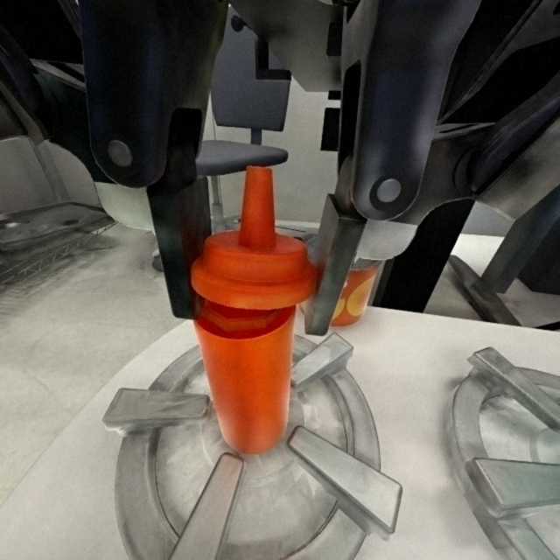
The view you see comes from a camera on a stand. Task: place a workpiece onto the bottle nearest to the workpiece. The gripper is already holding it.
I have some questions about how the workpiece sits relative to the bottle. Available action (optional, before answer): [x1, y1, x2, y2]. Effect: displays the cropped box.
[60, 60, 400, 400]
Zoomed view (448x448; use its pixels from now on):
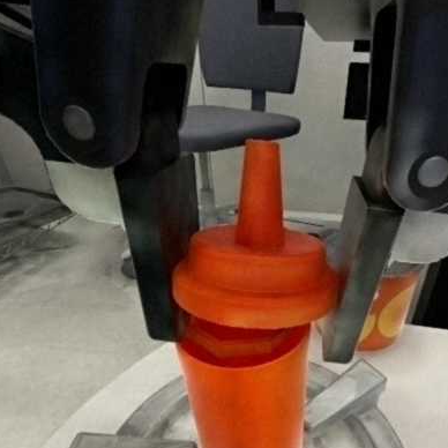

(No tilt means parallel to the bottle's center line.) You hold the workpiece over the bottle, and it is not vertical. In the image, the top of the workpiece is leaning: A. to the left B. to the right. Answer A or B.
B
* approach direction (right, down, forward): [-0.04, 0.82, 0.57]
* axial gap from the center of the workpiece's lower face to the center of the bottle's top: 8.7 mm
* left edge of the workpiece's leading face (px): x=174, y=287
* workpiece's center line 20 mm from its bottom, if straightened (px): x=254, y=204
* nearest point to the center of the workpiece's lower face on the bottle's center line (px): x=240, y=276
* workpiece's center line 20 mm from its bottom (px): x=264, y=199
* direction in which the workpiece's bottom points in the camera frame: [-0.11, 0.92, 0.36]

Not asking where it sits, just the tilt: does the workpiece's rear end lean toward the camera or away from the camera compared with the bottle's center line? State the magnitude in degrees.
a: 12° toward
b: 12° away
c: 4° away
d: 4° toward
b

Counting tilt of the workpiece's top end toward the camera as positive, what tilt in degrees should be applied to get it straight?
12°
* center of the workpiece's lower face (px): x=257, y=291
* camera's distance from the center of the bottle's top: 8.2 cm

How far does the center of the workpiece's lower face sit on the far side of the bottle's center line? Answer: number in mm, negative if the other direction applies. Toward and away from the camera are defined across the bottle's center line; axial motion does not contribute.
-6.5
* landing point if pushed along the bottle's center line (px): x=257, y=321
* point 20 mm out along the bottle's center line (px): x=238, y=232
